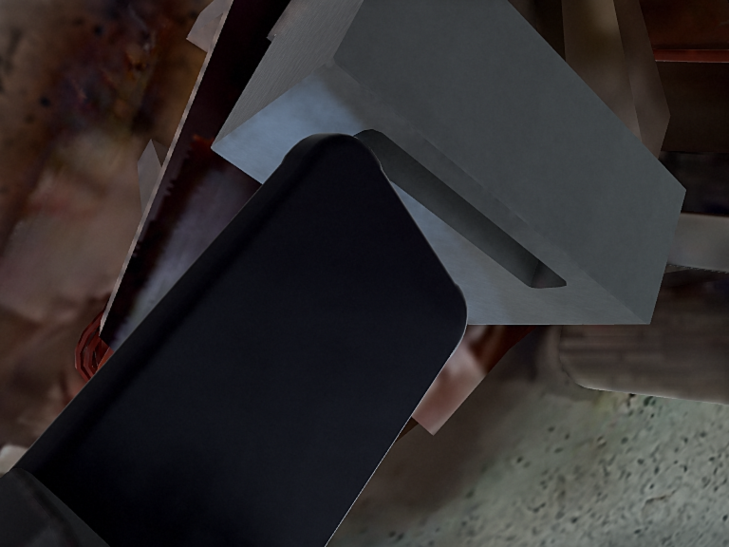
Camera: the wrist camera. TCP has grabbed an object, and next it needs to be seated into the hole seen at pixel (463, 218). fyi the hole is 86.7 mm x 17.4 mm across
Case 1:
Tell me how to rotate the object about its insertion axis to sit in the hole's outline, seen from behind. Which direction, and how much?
Counterclockwise, 16 degrees
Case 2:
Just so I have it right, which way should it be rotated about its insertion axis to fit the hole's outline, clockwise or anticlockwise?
Anticlockwise
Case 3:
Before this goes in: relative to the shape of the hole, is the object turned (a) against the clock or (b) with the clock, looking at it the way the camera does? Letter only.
b
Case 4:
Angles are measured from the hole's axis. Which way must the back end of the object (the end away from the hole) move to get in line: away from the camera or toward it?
Away from the camera
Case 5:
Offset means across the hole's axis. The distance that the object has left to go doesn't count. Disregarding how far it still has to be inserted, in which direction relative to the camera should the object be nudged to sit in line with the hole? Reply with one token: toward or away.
away
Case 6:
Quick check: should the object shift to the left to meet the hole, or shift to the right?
It should shift to the right.
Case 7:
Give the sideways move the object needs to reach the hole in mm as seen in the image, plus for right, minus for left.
+13.4 mm
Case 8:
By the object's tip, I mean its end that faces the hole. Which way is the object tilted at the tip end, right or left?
Right
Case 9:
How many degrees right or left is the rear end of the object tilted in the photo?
12° left.
